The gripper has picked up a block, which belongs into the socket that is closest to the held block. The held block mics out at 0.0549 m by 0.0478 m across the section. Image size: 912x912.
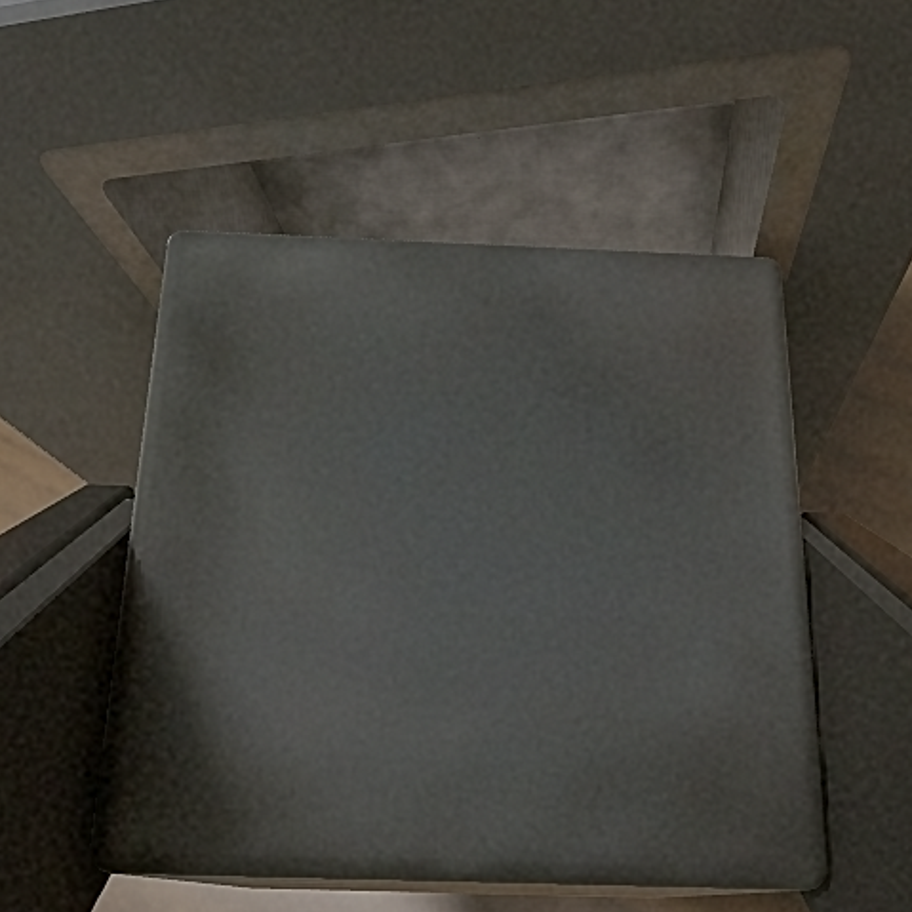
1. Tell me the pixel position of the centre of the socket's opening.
[468, 344]
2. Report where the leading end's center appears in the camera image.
[468, 403]
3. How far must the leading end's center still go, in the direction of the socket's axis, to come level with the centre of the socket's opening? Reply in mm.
3 mm
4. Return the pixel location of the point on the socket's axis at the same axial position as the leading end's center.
[467, 367]
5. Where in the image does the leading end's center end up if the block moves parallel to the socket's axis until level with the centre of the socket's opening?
[469, 381]
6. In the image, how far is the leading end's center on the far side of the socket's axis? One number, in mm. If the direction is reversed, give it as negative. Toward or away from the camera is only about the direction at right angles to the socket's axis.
7
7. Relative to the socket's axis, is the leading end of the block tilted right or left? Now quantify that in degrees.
Left, 1 degree
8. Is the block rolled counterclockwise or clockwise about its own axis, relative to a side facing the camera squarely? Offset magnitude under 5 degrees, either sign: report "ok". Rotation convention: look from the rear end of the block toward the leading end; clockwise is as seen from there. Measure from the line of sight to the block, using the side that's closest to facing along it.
ok
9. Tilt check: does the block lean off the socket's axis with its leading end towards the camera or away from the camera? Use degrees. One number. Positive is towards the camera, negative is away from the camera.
-3
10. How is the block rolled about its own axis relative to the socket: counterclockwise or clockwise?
Clockwise
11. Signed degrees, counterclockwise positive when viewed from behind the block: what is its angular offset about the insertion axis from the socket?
-12
